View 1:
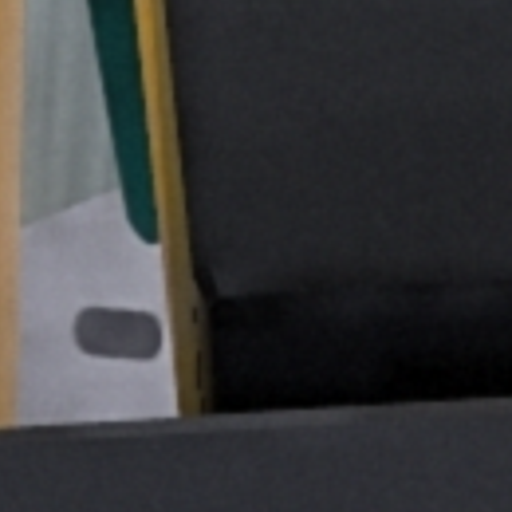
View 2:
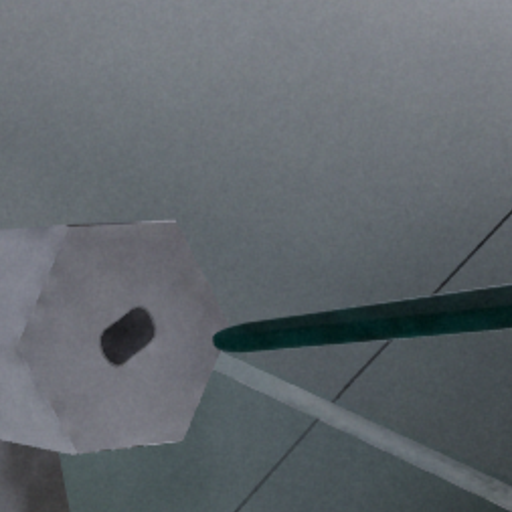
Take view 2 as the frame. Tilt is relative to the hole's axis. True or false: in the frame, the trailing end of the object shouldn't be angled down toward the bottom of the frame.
False
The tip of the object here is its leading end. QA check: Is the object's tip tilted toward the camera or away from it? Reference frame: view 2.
The tip is tilted 13.0° toward the camera.
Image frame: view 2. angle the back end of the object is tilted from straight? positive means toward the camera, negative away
-13.0°
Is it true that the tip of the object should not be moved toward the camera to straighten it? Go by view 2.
Yes
